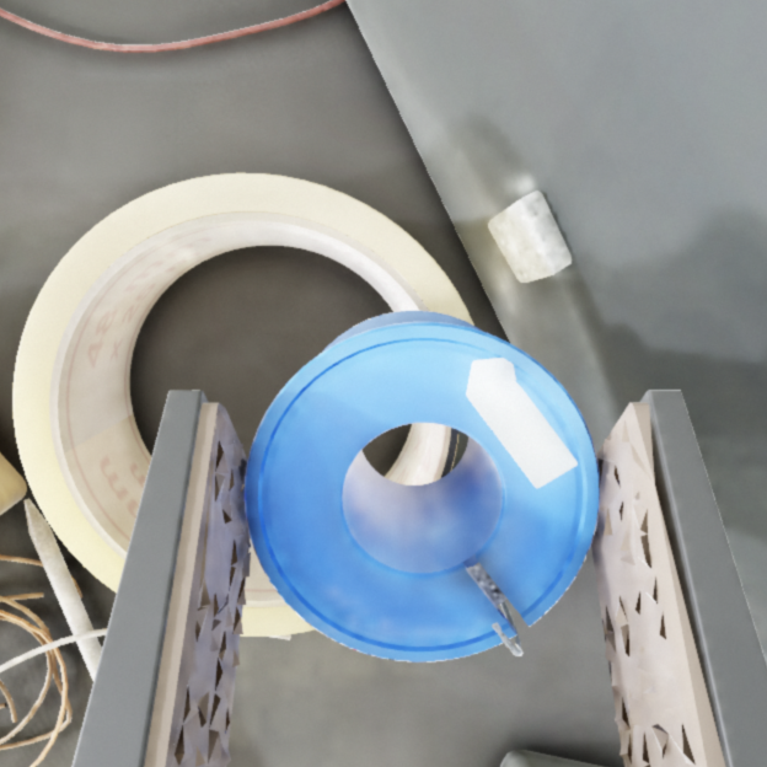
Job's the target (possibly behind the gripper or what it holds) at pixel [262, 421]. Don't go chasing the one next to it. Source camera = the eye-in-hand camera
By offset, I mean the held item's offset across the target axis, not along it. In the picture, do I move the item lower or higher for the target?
Move it higher in the picture.
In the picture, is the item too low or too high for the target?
It's too low in the picture.
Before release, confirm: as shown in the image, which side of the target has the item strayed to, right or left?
Right
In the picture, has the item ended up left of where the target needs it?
No
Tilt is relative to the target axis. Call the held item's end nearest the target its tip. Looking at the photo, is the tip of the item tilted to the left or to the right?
To the right.
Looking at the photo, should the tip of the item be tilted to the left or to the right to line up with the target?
To the left.
